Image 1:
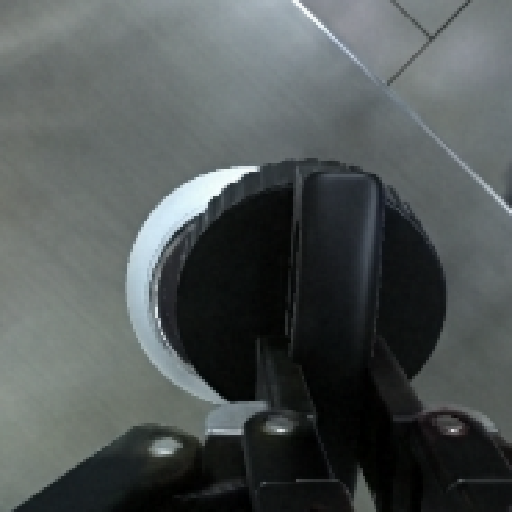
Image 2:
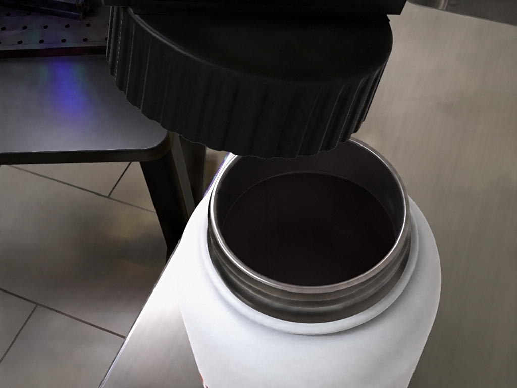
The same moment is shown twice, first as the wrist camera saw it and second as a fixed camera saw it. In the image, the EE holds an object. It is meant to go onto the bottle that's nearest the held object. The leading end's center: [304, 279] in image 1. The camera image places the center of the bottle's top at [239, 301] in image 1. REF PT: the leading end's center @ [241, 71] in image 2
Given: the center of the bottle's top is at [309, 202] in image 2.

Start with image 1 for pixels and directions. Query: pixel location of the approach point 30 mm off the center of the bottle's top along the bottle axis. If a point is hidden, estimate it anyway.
[234, 314]
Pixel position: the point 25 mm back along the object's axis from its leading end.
[312, 320]
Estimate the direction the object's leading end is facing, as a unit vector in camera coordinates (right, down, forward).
[0.02, -0.40, 0.91]
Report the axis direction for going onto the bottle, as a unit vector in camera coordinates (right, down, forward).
[0.07, -0.09, 0.99]
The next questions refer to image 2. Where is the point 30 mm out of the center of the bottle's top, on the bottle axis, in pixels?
[311, 134]
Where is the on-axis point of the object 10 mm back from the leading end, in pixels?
[249, 37]
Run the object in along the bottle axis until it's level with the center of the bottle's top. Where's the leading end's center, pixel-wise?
[249, 167]
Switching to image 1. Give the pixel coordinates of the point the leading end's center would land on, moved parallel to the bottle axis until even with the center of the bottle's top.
[300, 267]
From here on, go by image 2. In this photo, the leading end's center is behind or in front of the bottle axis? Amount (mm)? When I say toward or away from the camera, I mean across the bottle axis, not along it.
behind, 14.0 mm
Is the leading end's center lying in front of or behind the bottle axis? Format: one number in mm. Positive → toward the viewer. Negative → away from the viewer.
-14.0
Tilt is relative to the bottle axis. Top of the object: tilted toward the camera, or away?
Away
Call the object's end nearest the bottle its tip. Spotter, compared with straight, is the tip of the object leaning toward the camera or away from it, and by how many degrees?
Toward the camera, 10°
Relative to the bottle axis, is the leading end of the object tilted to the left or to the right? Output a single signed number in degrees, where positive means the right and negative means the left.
-16
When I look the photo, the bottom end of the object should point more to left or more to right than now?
right
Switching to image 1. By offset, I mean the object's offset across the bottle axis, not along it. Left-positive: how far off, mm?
-19.6 mm
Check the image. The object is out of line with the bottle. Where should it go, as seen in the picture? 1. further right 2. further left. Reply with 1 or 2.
2
